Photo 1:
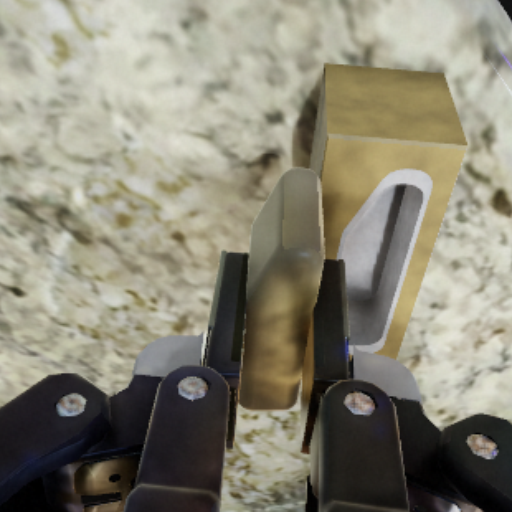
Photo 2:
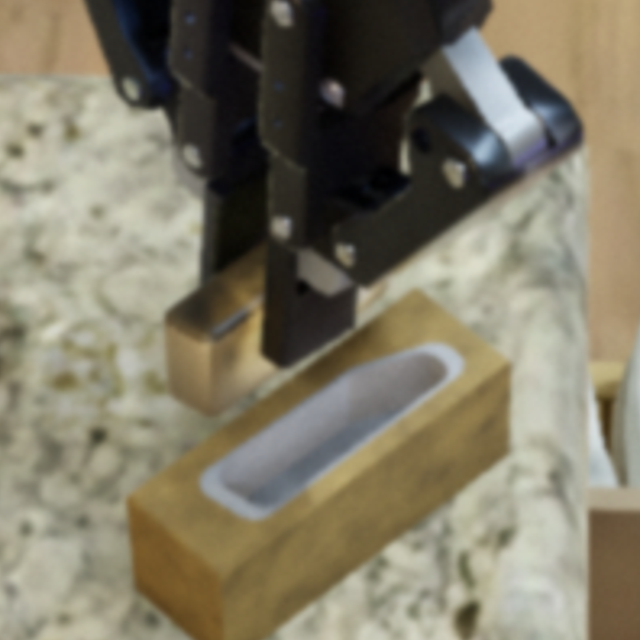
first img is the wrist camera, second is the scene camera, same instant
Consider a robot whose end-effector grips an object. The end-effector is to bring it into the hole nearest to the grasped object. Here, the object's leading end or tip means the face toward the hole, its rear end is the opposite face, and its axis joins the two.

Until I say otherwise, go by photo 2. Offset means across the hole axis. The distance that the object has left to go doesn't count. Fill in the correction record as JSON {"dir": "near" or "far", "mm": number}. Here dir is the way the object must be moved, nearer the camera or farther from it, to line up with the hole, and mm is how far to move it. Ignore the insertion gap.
{"dir": "near", "mm": 20.8}
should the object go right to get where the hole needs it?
yes
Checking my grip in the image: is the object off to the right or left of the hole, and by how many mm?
Left, 10.8 mm
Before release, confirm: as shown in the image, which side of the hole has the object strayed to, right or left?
Left
